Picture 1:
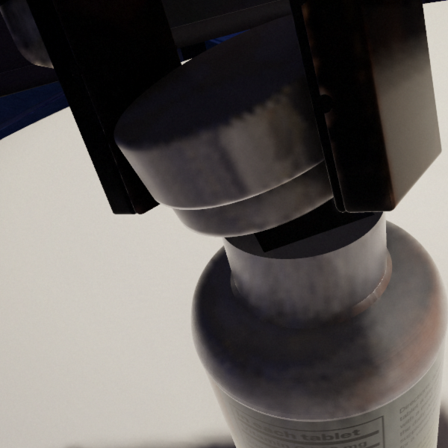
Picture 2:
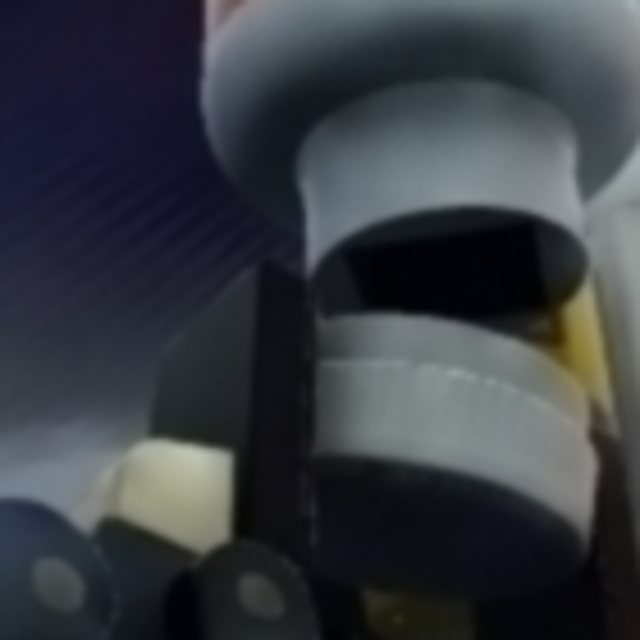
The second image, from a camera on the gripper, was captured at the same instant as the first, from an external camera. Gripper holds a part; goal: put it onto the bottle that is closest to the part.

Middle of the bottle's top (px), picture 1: (299, 203)
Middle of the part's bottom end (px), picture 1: (273, 162)
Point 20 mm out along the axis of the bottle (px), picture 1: (283, 104)
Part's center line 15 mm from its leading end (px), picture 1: (234, 81)
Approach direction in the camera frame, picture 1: [0.17, 0.79, 0.58]
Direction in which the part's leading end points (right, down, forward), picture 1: [0.40, 0.74, 0.54]
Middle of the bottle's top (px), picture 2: (449, 281)
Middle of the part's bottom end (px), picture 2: (426, 399)
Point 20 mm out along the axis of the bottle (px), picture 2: (467, 442)
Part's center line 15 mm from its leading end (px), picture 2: (405, 520)
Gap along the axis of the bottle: 12.4 mm
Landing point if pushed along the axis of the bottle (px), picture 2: (417, 304)
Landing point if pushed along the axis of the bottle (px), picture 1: (284, 221)
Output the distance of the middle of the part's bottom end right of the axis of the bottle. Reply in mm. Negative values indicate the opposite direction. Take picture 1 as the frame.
-3.2
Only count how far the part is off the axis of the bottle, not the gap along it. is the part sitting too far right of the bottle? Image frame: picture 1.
no
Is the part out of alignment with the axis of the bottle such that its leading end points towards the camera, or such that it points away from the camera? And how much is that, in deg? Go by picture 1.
Towards, 1°
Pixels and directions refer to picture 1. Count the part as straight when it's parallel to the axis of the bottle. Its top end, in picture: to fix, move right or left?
right
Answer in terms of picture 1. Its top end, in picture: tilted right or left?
left
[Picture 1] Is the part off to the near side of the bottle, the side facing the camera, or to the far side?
near
